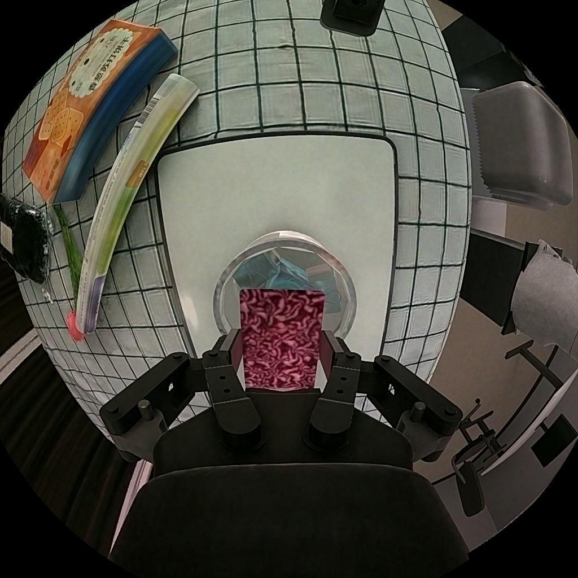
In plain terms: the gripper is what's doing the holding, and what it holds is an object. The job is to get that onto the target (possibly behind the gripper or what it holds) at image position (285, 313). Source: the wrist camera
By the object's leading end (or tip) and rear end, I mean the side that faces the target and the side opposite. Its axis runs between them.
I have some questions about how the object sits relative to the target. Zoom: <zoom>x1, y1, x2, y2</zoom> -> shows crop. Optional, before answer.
<zoom>150, 180, 440, 470</zoom>
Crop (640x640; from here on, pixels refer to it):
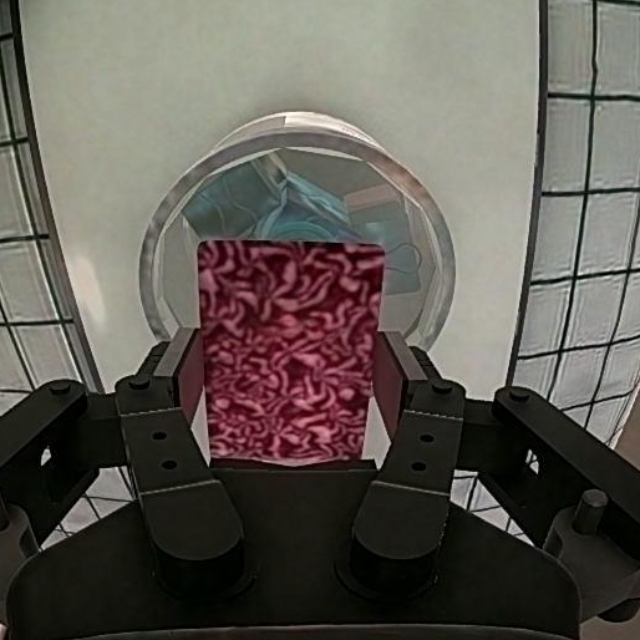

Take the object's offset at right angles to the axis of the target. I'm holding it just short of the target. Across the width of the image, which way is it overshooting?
To the left.

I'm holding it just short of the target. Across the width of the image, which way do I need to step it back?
To the right.

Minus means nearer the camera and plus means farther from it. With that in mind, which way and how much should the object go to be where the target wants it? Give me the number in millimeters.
-24.2 mm

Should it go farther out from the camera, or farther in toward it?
Farther in toward the camera, 24.2 mm.

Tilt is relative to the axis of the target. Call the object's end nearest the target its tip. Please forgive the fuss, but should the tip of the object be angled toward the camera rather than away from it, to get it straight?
Yes

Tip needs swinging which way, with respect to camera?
Toward the camera.

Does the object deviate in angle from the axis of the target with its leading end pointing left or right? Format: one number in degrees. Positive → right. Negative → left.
0

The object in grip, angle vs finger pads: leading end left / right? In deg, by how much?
Unclear from this view: somewhere between 8 deg left and 20 deg right. I'd look again from closer, or from another side.
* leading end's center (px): (286, 365)
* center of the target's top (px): (298, 294)
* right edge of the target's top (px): (455, 287)
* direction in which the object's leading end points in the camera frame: [-0.04, -0.30, 0.95]
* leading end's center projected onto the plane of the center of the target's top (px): (286, 357)
